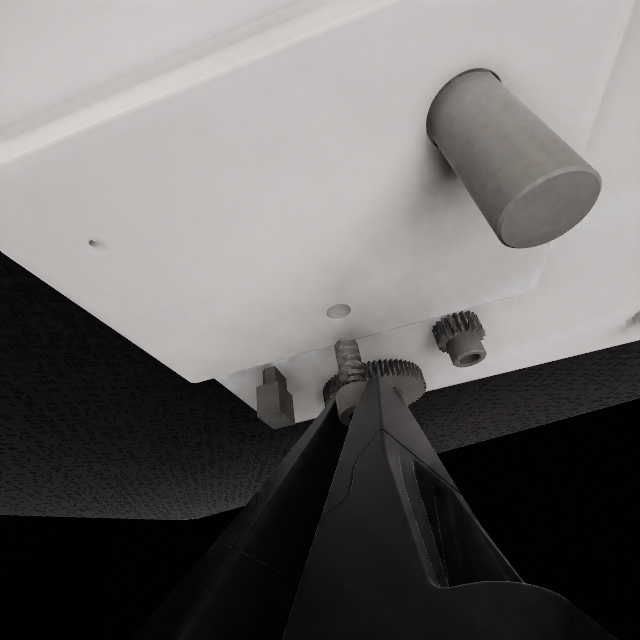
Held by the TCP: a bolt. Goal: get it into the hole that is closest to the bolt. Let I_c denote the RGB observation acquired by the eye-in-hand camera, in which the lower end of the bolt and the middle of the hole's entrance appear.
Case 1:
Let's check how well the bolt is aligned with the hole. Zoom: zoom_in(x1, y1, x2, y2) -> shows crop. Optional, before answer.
zoom_in(280, 250, 460, 430)
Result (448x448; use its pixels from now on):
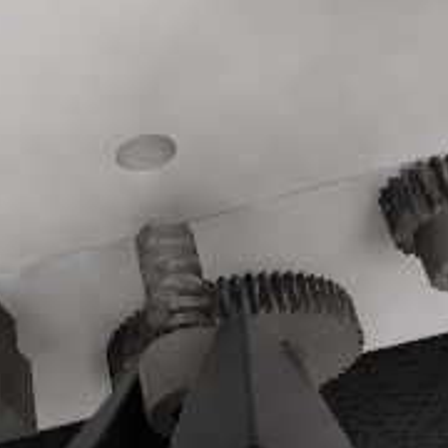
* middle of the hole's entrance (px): [146, 154]
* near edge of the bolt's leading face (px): [159, 218]
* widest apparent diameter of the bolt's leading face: 59 px
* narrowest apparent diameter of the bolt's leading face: 39 px
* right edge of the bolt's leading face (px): [192, 231]
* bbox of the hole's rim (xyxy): [116, 135, 175, 172]
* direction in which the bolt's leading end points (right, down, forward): [-0.10, -0.67, 0.73]
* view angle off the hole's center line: 54 degrees
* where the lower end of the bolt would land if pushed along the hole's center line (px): [146, 154]
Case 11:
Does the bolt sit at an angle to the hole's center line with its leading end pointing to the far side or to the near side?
far side
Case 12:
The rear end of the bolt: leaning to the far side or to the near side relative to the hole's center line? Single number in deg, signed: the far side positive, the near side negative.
-11
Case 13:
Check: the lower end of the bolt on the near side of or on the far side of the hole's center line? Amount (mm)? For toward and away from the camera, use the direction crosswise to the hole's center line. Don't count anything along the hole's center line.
0.0 mm
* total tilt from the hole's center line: 11 degrees
